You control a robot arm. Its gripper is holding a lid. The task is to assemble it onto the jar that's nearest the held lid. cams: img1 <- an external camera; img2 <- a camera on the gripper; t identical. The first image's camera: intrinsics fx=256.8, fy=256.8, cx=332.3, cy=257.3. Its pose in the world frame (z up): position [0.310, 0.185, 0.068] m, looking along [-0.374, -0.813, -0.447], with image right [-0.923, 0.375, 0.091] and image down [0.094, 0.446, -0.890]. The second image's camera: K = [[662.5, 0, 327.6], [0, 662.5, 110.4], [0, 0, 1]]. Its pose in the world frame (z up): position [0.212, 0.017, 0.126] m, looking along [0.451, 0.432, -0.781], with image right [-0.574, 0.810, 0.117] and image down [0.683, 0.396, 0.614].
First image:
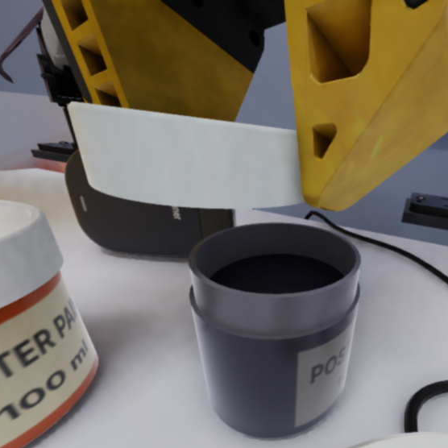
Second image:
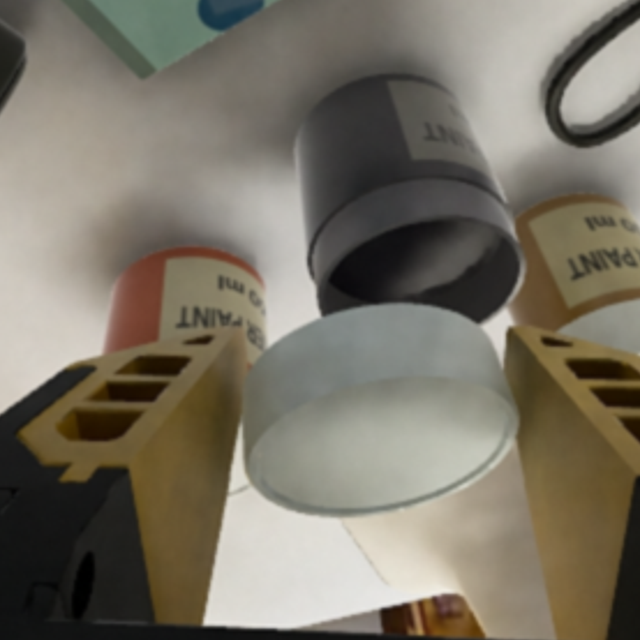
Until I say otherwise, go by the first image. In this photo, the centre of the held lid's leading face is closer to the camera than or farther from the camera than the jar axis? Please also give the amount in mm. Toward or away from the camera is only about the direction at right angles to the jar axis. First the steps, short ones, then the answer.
The first image: leading end at (223, 183), jar at (280, 249)
The second image: leading end at (370, 383), jar at (421, 288)
Let g be the gap along the axis, d the offset away from the first image's camera, and s the offset to the right in the first image
s ≈ -14.6 mm
In the first image it looks 18.2 mm out along the axis: 0.9 g + 0.43 d + 0.04 s = 18.2
In the second image it looks 16.1 mm out along the axis: 0.82 g - 0.47 d - 0.32 s = 16.1
Solving: g = 17.7 mm, d = 6.6 mm
So: farther, 6.6 mm
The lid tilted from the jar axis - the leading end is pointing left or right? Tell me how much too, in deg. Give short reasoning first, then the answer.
Leading end at (223, 183)
10 mm back along its center line: (220, 143)
If it were straight, that would be at (219, 143)
The difference has a component of 1.1 px right
At about 4.23 px/mm, that's 1.1 / 4.23 = 0.3 mm
Its tail end leans asin(0.3 / 10) = 2° that way, so its leading end points left
So: left, 2 degrees
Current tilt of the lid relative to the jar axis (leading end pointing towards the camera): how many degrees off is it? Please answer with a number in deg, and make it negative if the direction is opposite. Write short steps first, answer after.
Leading end at (223, 183)
10 mm back along its center line: (220, 143)
If it were straight, that would be at (219, 143)
The difference has a component of 0.1 px farther from the camera
At about 0.47 px/mm, that's 0.1 / 0.47 = 0.2 mm
Its tail end leans asin(0.2 / 10) = 1° that way, so its leading end points closer to the camera
So: +1
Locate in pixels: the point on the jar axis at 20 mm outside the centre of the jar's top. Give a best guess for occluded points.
(280, 181)
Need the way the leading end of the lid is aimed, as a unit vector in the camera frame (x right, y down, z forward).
[-0.11, 0.90, 0.42]
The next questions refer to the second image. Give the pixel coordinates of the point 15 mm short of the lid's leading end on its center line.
(383, 453)
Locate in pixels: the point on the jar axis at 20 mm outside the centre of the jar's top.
(444, 368)
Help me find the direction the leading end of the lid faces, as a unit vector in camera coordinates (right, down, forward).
[-0.12, -0.59, 0.80]
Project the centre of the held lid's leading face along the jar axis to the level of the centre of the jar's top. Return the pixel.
(358, 312)
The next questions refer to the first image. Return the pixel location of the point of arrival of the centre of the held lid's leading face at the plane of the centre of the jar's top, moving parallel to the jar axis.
(228, 242)
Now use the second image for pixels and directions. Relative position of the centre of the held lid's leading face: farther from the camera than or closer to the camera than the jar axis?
farther
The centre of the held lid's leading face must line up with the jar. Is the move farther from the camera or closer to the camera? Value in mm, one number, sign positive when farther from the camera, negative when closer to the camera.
-3.7
